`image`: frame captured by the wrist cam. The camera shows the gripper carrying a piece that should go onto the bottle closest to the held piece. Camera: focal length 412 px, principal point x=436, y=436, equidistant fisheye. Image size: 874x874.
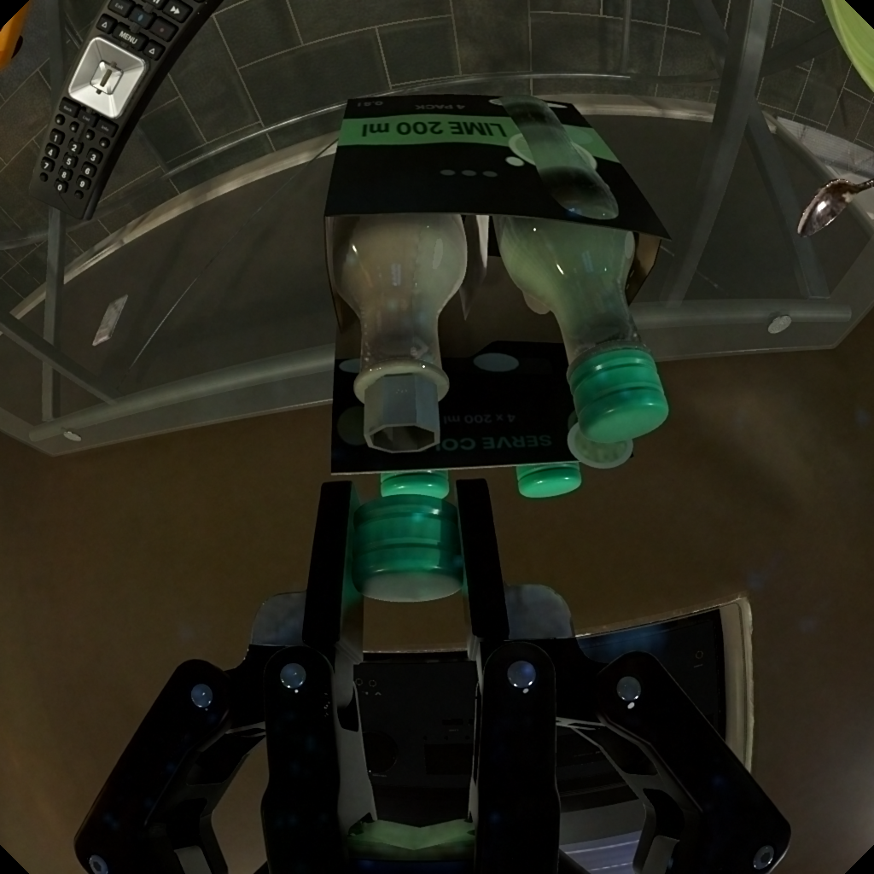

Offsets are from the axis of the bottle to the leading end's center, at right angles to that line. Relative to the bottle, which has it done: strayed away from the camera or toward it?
toward

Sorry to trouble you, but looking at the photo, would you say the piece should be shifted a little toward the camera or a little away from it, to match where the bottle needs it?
away

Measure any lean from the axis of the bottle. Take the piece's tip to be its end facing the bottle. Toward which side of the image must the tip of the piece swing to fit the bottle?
Left

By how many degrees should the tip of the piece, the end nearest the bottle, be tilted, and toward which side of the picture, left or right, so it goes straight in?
2° to the left

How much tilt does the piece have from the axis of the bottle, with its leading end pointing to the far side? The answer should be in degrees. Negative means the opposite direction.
15

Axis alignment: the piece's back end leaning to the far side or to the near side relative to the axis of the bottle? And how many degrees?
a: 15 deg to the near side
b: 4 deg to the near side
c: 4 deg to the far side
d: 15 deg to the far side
a
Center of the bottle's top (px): x=402, y=439
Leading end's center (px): x=407, y=519
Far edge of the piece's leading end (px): x=407, y=541
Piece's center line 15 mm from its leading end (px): x=407, y=580
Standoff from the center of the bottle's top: 22.2 mm
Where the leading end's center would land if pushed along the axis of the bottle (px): x=403, y=433
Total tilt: 15 deg
